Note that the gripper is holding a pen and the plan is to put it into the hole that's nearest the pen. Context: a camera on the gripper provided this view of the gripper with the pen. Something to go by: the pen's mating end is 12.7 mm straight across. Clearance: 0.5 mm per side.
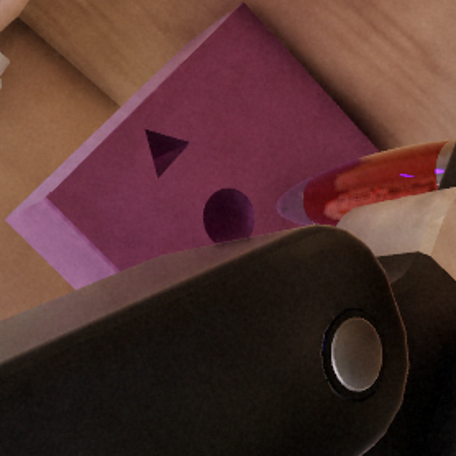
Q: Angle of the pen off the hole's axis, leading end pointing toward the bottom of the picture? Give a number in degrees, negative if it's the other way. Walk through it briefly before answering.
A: Leading end at [283, 207]
30 mm back along its center line: [370, 193]
If it were straight, that would be at [368, 186]
The difference has a component of 6.9 px toward the bottom of the picture
At about 5.79 px/mm, that's 6.9 / 5.79 = 1.2 mm
Its rear end leans asin(1.2 / 30) = 2° that way, so its leading end points toward the top of the picture
Answer: -2

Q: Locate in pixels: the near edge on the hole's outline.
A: [203, 223]

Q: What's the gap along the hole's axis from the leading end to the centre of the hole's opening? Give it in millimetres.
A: 22.4 mm

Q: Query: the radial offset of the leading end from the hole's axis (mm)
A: 1.5 mm
